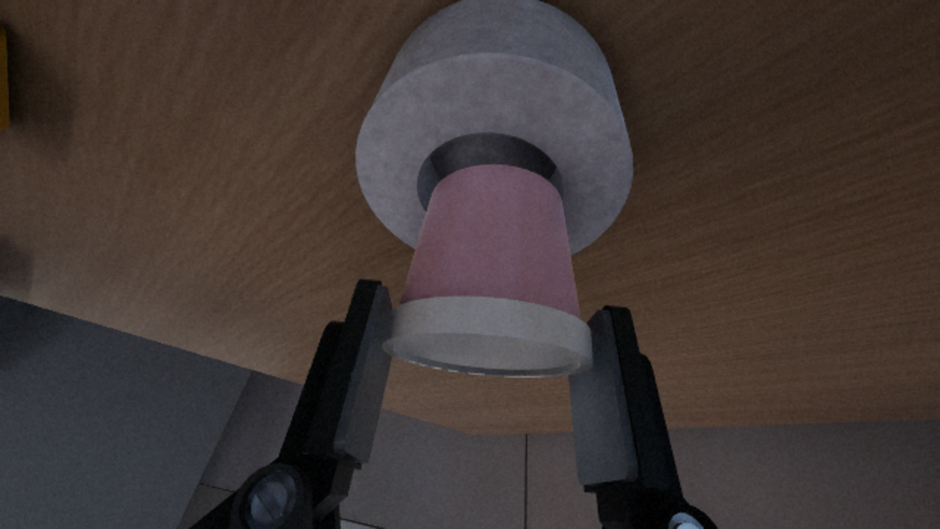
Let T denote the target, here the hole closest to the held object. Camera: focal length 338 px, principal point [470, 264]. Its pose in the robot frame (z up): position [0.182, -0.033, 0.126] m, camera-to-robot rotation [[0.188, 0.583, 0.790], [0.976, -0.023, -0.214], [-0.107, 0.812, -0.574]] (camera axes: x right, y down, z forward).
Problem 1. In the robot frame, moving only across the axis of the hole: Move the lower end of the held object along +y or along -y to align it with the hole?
-y
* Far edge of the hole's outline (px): [484, 243]
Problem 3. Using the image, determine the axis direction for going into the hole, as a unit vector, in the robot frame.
[0.00, 0.00, -1.00]
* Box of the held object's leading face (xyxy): [430, 163, 562, 242]
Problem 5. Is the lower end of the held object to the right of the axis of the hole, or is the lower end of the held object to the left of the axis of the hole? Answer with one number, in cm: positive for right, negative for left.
+0.27
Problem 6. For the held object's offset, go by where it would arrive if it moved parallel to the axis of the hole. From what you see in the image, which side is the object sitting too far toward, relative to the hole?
The right
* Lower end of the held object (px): [495, 210]
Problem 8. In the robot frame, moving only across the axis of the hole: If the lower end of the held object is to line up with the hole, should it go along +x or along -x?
-x
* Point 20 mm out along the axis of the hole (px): [483, 242]
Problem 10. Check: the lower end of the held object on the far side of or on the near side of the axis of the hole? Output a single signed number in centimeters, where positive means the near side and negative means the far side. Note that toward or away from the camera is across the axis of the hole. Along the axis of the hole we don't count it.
-0.09
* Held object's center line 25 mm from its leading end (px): [490, 277]
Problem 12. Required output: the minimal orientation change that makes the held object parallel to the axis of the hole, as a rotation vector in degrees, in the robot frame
[-1, -9, 0]
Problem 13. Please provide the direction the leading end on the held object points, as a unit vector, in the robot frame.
[-0.16, 0.02, -0.99]
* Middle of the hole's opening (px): [488, 197]
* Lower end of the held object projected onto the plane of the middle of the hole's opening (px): [496, 200]
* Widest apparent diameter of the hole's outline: 147 px
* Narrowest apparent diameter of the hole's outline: 110 px
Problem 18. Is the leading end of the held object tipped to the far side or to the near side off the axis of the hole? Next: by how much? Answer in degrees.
9 degrees to the near side
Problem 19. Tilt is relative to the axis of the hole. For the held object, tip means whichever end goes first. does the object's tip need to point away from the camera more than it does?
yes
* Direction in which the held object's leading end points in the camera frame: [0.09, -0.90, 0.44]
